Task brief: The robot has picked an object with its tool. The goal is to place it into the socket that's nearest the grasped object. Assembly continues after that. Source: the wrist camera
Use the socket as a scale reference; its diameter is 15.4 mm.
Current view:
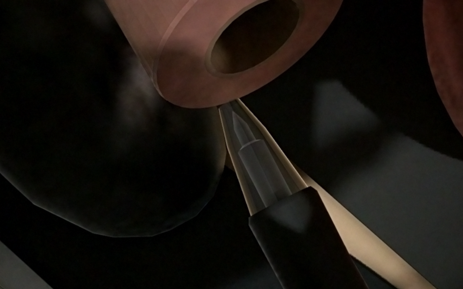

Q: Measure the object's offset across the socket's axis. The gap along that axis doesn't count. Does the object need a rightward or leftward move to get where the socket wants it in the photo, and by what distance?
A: Rightward, 9 mm
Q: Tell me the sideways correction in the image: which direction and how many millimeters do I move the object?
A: Right, 9 mm
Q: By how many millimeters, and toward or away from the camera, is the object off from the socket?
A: 3 mm away from the camera.
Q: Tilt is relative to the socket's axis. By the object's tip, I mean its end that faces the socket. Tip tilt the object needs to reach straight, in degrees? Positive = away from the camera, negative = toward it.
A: +8.5°
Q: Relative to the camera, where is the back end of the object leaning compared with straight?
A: Away from the camera
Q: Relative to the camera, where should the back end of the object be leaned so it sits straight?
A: Toward the camera
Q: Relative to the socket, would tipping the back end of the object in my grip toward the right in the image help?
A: Yes
